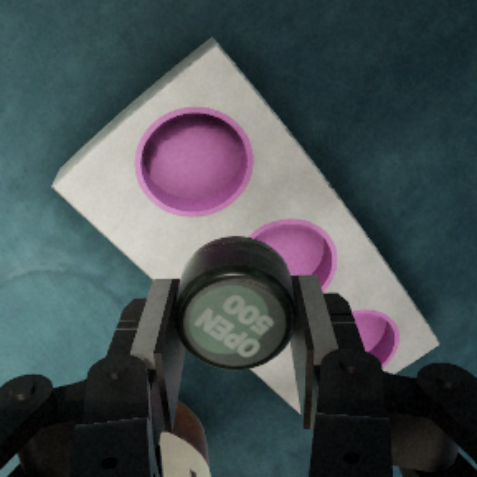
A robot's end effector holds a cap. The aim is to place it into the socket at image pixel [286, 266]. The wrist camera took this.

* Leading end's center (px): (236, 286)
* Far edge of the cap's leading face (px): (250, 330)
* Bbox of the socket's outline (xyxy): [239, 224, 332, 305]
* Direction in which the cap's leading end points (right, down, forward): [-0.01, -0.58, 0.82]
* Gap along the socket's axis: 37.7 mm
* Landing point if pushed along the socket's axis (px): (222, 224)
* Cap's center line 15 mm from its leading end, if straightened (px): (243, 318)
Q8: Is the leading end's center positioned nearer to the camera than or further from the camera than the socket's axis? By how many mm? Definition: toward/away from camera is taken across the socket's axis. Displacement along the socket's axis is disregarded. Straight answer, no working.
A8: Nearer, 22.4 mm
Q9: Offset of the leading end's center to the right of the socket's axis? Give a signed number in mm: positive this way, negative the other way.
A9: -16.2
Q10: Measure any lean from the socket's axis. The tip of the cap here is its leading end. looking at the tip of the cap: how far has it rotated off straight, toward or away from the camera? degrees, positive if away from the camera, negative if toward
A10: +5°
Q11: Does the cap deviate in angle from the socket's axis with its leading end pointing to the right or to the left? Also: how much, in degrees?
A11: Right, 6°
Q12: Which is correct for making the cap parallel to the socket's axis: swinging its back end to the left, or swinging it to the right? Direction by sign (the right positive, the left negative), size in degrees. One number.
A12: 6
